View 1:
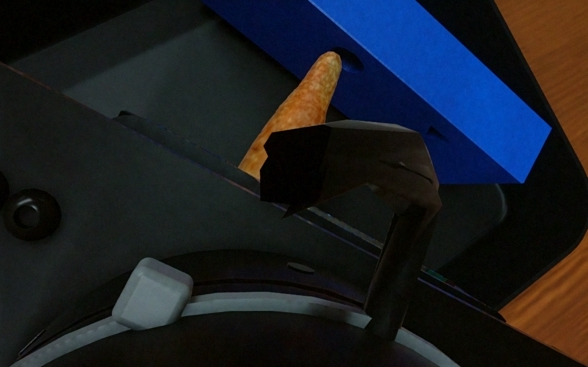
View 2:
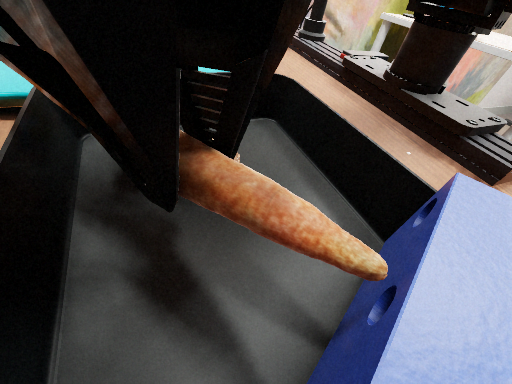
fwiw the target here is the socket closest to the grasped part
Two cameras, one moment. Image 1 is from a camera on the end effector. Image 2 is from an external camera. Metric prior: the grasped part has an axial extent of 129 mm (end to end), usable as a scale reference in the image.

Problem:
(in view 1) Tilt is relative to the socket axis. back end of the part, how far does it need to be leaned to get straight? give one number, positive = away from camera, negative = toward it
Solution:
-6°

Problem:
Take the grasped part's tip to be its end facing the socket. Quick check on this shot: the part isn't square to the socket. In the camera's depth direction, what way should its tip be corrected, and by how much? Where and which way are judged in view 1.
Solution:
Away from the camera, 6°

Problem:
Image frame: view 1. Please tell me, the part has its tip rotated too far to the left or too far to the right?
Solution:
Too far to the left.

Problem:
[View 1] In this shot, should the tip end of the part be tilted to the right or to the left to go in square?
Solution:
It should be tilted to the right.

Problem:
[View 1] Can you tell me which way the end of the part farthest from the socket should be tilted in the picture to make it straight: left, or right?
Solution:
Left

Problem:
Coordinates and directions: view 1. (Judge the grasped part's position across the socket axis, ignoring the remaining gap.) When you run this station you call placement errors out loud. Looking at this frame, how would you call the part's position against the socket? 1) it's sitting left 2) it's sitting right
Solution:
1

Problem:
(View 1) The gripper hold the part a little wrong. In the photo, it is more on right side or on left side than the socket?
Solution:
Left side

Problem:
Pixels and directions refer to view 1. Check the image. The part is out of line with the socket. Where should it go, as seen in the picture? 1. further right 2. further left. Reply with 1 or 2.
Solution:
1

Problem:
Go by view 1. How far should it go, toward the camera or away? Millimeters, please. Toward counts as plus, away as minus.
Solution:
-6.6 mm

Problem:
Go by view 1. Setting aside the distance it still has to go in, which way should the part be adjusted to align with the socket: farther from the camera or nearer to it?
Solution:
Farther

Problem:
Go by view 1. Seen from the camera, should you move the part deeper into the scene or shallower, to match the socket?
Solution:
Deeper
